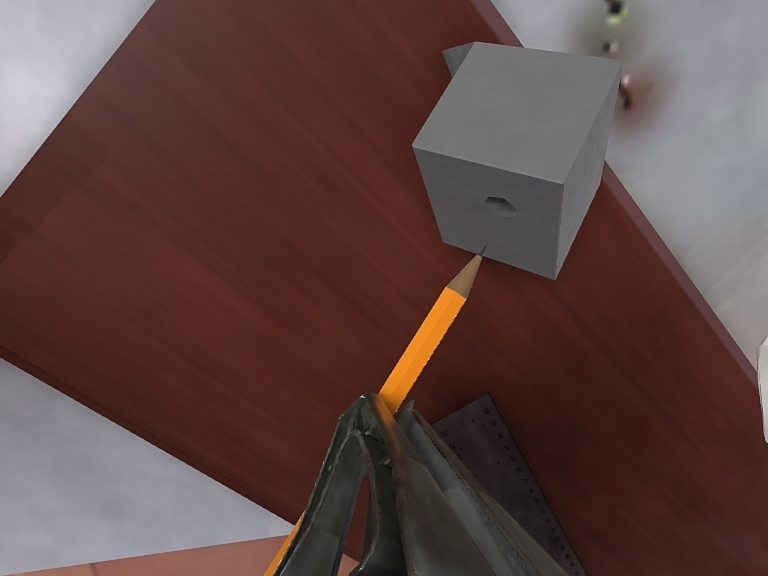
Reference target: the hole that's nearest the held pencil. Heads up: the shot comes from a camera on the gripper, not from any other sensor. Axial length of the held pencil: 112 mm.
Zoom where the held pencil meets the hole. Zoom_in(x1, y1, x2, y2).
zoom_in(390, 180, 580, 370)
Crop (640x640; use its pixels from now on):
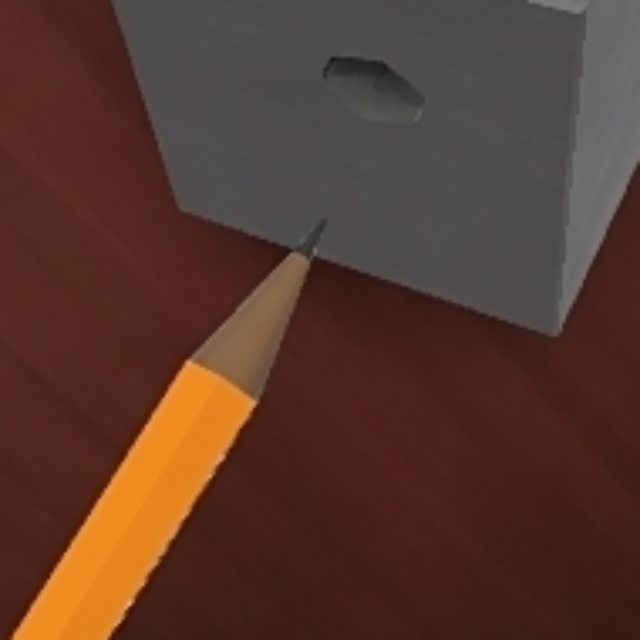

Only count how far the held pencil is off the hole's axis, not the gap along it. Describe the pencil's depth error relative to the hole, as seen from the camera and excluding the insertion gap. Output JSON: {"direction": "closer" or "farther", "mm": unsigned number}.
{"direction": "farther", "mm": 2.1}

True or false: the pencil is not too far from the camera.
False

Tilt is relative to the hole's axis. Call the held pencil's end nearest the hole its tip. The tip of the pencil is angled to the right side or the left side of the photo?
It is angled to the right side.

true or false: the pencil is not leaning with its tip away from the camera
true

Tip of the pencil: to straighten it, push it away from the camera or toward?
Away
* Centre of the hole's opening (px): [371, 91]
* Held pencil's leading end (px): [325, 218]
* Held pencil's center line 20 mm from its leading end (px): [203, 413]
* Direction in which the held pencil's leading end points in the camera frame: [0.54, -0.84, 0.05]
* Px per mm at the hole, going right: 11.6
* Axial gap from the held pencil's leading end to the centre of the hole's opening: 11.9 mm
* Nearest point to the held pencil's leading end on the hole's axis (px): [314, 200]
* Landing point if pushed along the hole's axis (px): [382, 110]
